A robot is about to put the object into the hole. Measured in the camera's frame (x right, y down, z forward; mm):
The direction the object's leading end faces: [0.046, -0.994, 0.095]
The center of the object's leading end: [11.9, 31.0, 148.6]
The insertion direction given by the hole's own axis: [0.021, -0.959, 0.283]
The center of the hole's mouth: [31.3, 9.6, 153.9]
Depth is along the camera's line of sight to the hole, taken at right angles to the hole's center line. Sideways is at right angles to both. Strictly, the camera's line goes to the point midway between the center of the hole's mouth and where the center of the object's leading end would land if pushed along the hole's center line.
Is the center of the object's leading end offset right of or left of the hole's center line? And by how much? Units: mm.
left, 18.9 mm
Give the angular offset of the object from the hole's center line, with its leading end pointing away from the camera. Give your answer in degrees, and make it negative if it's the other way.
-10.7
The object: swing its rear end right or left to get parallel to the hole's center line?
right
